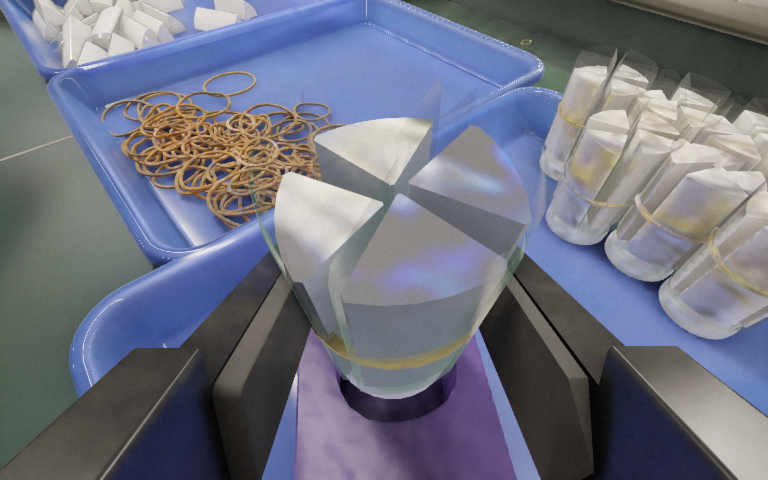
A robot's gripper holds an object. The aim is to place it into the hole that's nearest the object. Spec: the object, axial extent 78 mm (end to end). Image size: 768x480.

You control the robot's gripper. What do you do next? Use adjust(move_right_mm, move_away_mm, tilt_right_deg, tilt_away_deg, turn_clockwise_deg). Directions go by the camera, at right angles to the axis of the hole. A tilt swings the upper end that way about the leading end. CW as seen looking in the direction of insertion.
adjust(1.4, -1.7, 1, 5, 0)
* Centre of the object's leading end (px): (391, 338)
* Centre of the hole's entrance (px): (394, 355)
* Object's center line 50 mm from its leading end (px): (394, 254)
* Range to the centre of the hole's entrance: 12.7 cm
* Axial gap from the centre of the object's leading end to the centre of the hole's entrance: 9.5 mm
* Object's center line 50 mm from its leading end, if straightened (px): (399, 236)
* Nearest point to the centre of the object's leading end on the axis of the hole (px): (395, 343)
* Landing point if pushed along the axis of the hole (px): (390, 350)
